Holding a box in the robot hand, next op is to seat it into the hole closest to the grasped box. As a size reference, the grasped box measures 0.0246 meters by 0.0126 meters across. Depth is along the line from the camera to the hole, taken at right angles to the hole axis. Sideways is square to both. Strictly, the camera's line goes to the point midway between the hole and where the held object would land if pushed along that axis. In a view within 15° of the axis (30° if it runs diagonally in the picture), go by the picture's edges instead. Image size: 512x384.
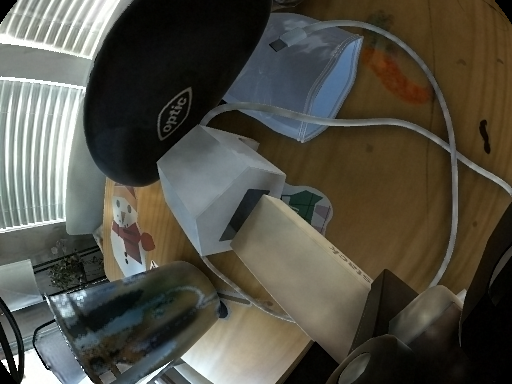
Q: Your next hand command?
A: Swing the box's back end 5 deg away from the viewer, pivoting on its leading end. Roll it 7 deg anticlockwise, as seen from its back end. Shift the box 2 mm to the left. Then guide it straight in.
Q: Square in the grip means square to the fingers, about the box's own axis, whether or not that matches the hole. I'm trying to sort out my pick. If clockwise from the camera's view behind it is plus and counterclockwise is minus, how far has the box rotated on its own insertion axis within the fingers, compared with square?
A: 8°
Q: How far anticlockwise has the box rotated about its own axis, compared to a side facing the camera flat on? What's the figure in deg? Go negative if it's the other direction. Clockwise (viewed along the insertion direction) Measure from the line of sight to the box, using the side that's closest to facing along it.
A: 22
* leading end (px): [254, 221]
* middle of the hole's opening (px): [244, 216]
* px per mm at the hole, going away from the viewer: 1.2
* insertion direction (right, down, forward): [-0.63, -0.58, 0.52]
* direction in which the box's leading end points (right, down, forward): [-0.60, -0.54, 0.59]
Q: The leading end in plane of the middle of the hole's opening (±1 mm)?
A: no
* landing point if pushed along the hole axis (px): [247, 214]
